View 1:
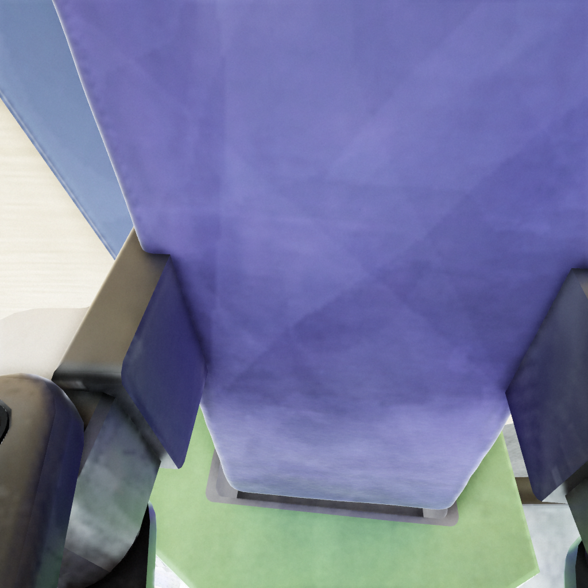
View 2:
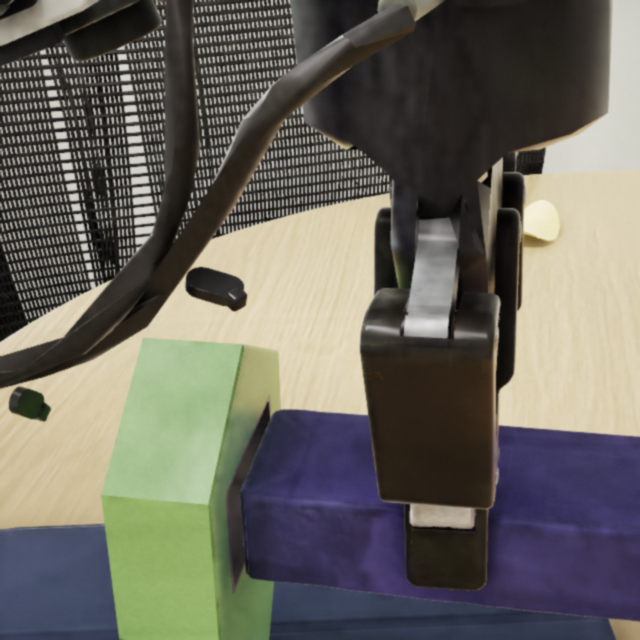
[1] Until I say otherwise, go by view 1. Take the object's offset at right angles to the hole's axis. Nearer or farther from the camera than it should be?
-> nearer
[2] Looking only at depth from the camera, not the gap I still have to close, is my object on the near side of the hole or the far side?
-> It's on the near side.
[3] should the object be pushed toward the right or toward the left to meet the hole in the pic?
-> toward the left
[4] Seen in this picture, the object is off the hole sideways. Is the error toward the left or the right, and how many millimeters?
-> Toward the right, 2.1 mm
